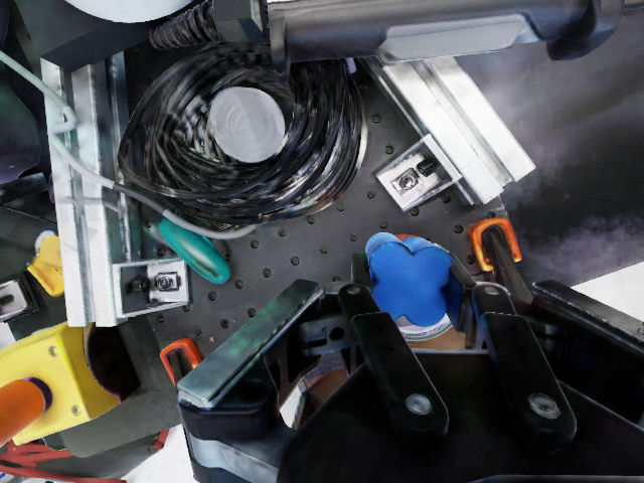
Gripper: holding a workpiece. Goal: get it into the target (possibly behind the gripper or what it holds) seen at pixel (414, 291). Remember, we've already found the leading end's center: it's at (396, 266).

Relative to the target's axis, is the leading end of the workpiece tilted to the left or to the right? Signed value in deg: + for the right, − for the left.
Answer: 0
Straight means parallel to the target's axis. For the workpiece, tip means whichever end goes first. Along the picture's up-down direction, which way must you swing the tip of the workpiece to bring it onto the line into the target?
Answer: Downward
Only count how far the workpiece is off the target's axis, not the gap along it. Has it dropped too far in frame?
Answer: No
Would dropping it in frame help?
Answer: Yes
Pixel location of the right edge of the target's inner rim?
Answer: (461, 292)
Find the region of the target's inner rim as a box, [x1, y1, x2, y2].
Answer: [367, 245, 461, 335]
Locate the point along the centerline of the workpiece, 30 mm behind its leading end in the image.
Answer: (404, 279)
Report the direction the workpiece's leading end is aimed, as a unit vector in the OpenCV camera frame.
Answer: [0.08, -0.13, 0.99]
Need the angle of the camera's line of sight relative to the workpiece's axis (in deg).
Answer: 14°
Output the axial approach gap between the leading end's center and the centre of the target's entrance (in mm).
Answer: 22.6 mm
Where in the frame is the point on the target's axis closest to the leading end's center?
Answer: (421, 300)
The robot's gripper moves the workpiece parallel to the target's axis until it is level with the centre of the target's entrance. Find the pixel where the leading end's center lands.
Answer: (391, 260)
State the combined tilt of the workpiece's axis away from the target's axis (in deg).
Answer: 2°
